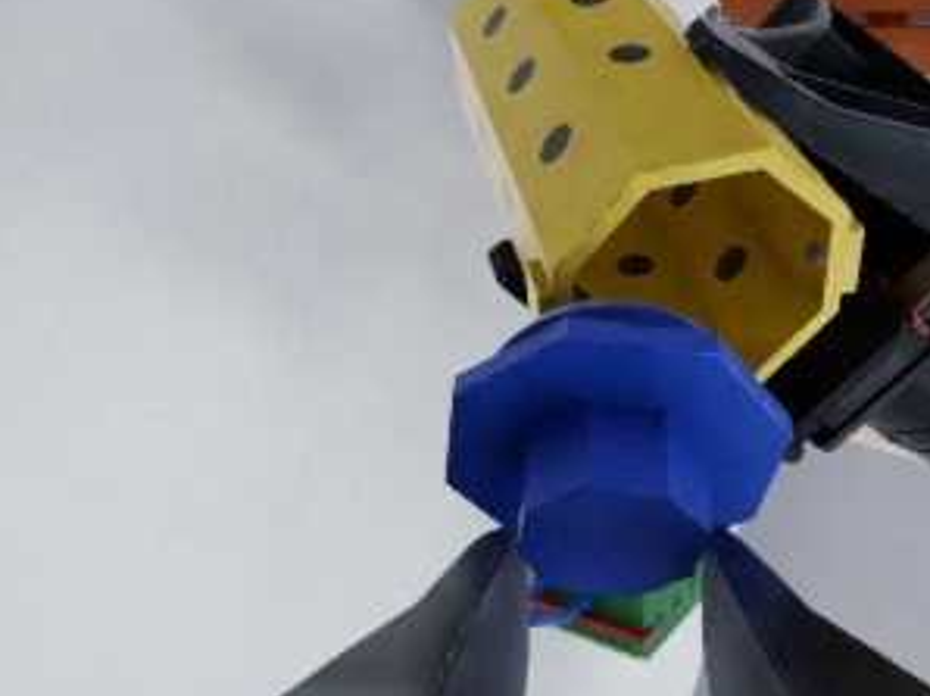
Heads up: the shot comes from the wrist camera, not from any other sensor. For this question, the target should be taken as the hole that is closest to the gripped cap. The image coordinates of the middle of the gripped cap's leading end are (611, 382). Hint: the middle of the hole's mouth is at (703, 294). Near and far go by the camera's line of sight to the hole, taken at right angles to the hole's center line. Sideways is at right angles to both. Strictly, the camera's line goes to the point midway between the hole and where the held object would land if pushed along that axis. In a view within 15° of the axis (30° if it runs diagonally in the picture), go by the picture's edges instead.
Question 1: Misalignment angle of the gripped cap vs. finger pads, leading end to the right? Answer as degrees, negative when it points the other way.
+1
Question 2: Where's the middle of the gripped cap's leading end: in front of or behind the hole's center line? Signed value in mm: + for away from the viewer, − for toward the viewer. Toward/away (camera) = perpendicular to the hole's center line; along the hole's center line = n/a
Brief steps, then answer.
Leading end at (611, 382), hole at (703, 294)
Gap along the axis ≈ 6.0 mm
Pushed straight in, it lands at (601, 357)
Its miss has a component of 11.1 px away from the viewer
Scale that way ≈ 4.83 px/mm
Offset = 11.1 / 4.83 = 2.3 mm
Answer: +2.3
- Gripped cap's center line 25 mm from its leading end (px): (612, 520)
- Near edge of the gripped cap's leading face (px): (565, 299)
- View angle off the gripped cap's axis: 47°
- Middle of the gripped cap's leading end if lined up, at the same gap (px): (717, 317)
